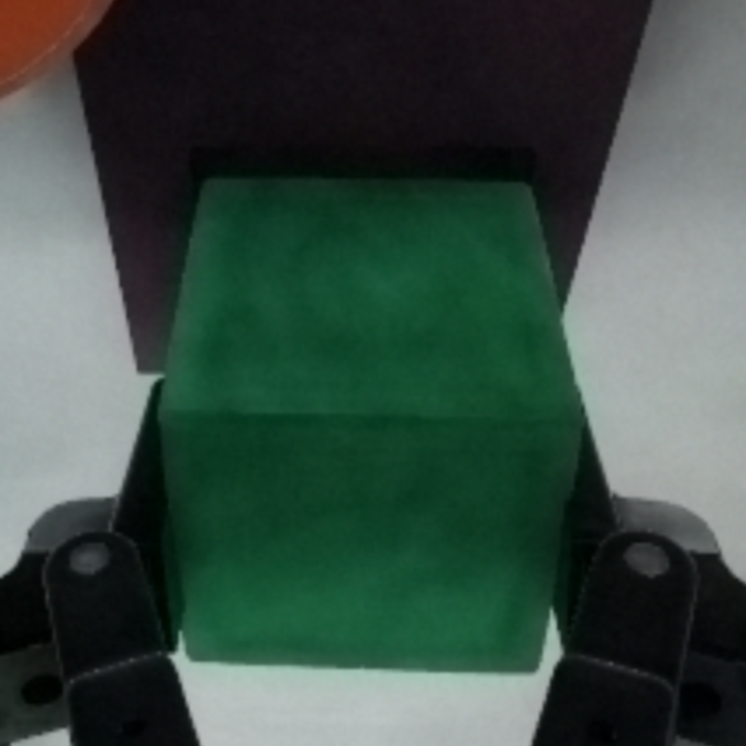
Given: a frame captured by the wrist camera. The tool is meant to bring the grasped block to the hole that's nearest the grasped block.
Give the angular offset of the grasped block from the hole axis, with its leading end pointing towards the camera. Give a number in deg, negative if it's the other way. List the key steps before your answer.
If it were straight, the grasped block would be seen about 54° from end-on
It's seen about 40° from end-on
Its rear end leans 54 - 40 = 14° closer to the camera, so its leading end points farther from the camera
Final answer: -14
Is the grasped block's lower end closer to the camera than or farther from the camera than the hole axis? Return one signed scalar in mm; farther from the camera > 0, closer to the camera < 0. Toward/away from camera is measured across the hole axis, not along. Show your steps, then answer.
Leading end at (362, 303), hole at (357, 256)
Gap along the axis ≈ 10.2 mm
Pushed straight in, it lands at (361, 257)
Its miss has a component of 1.6 px farther from the camera
Scale that way ≈ 3.4 px/mm
Offset = 1.6 / 3.4 = 0.5 mm
Final answer: 0.5
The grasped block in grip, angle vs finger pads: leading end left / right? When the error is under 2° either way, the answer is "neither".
neither
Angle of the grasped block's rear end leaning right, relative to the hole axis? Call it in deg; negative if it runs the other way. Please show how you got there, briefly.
Leading end at (362, 303)
50 mm back along its center line: (362, 534)
If it were straight, that would be at (368, 582)
The difference has a component of 5.7 px left
At about 7.02 px/mm, that's 5.7 / 7.02 = 0.8 mm
Its rear end leans asin(0.8 / 50) = 1° that way, so its leading end points right
Final answer: -1
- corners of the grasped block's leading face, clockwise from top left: (201, 171), (531, 177), (501, 418), (217, 410)
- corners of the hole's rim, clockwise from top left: (187, 144), (539, 147), (496, 346), (209, 343)
